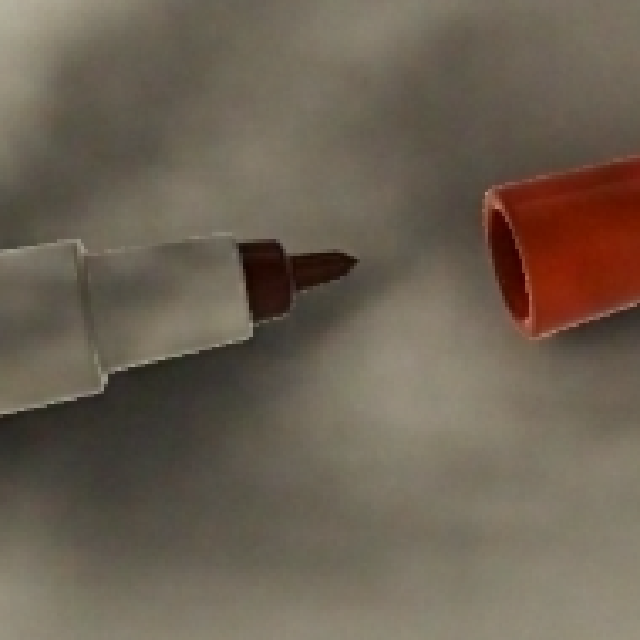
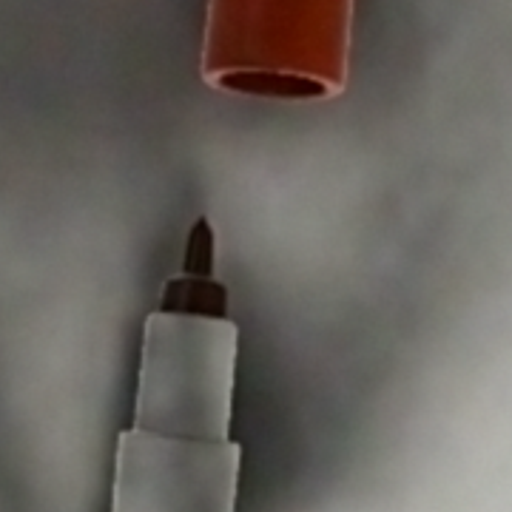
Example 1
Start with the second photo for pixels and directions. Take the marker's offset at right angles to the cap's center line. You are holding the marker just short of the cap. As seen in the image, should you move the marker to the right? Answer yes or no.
Yes

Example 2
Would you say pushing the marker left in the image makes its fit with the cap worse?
Yes

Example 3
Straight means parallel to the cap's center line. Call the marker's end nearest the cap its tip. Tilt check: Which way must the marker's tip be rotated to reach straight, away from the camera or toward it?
The tip must be rotated 5° toward the camera.

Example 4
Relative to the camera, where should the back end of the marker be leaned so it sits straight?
Away from the camera

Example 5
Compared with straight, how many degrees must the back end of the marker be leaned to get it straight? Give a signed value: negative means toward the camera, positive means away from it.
+5°

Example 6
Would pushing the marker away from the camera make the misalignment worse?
Yes
